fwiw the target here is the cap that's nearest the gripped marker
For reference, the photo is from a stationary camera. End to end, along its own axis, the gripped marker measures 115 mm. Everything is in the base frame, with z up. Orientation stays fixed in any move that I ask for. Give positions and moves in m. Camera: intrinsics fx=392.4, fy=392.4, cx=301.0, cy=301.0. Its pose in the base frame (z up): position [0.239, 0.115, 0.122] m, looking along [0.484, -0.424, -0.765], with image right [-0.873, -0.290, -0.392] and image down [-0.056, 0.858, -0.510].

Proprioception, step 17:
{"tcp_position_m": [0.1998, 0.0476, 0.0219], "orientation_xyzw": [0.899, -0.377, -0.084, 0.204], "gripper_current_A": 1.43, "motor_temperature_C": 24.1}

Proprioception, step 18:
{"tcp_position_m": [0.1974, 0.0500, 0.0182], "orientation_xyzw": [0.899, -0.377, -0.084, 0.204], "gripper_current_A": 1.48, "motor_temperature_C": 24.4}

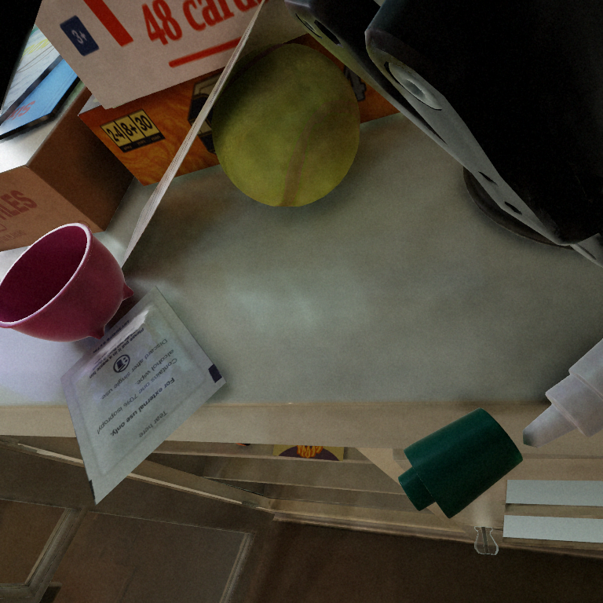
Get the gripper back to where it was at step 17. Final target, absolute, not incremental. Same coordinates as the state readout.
[0.1998, 0.0476, 0.0219]
